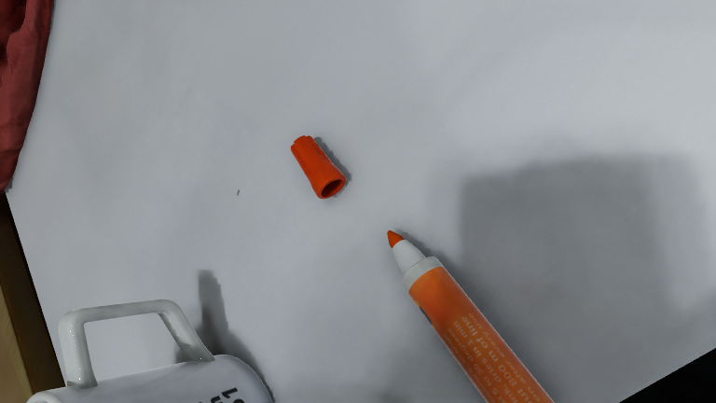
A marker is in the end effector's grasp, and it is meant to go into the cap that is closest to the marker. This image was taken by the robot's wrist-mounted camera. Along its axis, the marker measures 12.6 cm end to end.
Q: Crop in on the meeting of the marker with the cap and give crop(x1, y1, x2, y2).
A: crop(260, 110, 470, 320)
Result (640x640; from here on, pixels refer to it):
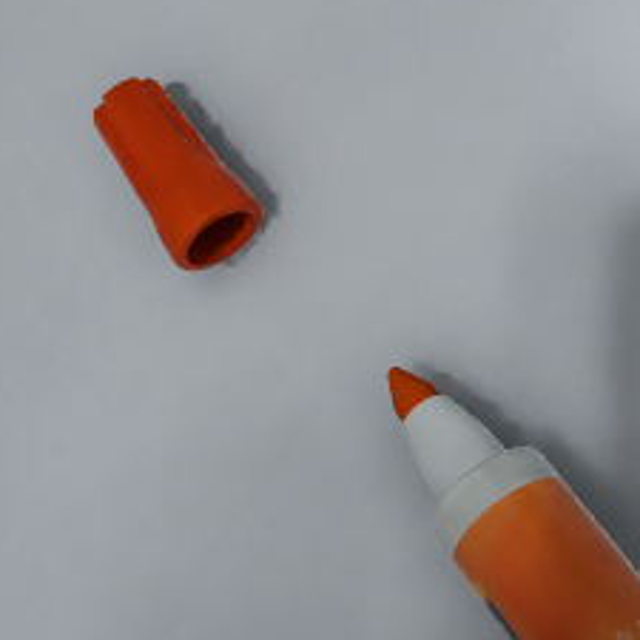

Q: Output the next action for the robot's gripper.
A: Tilt the marker's back end 12° to the far side, pivoting on its leading end. Shift the marker 8 mm left and 3 mm to the far side. Then push it straight in.

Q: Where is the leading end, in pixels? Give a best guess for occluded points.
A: (390, 368)

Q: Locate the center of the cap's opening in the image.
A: (220, 238)

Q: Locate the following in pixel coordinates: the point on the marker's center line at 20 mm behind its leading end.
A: (477, 481)

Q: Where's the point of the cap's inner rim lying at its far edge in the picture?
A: (231, 251)

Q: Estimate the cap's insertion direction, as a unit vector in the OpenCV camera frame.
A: [-0.54, -0.75, 0.39]

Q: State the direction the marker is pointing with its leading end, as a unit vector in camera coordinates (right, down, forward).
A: [-0.49, -0.65, 0.58]

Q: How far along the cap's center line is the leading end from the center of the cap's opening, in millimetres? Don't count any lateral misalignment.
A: 31 mm

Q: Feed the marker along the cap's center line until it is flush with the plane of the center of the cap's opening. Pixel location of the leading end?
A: (264, 196)
